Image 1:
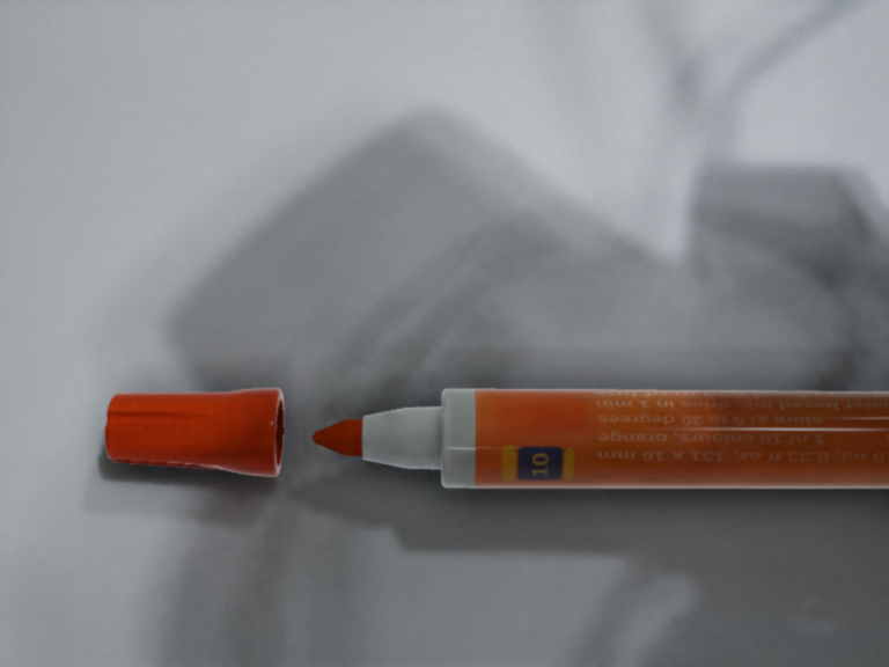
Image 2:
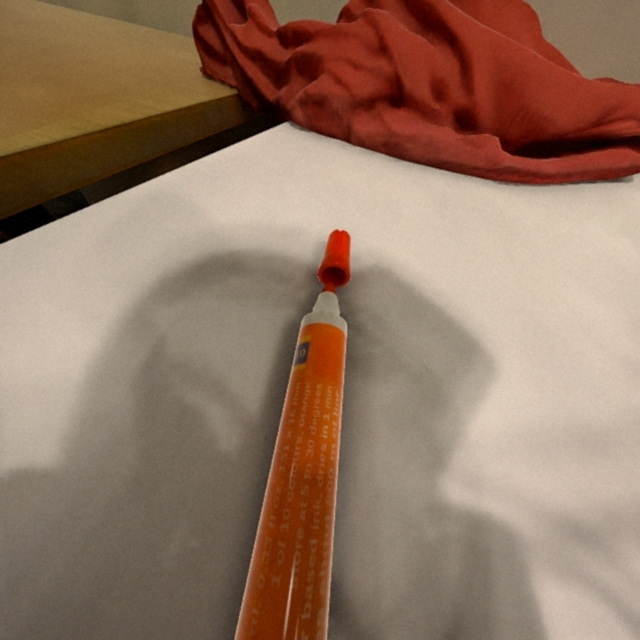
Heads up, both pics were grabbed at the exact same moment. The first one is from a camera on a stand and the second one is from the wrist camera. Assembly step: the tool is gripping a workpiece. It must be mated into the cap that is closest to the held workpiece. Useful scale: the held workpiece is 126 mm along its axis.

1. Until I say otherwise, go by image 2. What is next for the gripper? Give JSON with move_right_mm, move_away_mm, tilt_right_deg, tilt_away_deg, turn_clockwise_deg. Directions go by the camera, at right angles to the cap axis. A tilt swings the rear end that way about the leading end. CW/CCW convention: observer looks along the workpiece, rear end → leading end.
{"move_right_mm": 1.2, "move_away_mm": 1.5, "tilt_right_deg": -1, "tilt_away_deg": 2, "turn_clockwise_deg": 0}
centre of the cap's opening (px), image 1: (279, 432)
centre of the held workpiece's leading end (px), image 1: (311, 437)
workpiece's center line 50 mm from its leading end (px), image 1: (612, 438)
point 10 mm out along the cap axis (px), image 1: (339, 434)
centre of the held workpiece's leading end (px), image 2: (330, 282)
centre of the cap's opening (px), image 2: (333, 276)
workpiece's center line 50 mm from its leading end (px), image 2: (313, 404)
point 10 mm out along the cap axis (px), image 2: (331, 293)
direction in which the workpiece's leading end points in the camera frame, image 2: [0.12, -0.80, 0.59]
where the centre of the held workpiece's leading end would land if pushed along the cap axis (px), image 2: (331, 273)
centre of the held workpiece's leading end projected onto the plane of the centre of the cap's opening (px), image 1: (278, 436)

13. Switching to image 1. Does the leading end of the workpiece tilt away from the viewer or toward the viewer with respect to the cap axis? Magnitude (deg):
away, 1°

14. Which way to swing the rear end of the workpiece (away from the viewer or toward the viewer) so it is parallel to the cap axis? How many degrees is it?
away, 1°
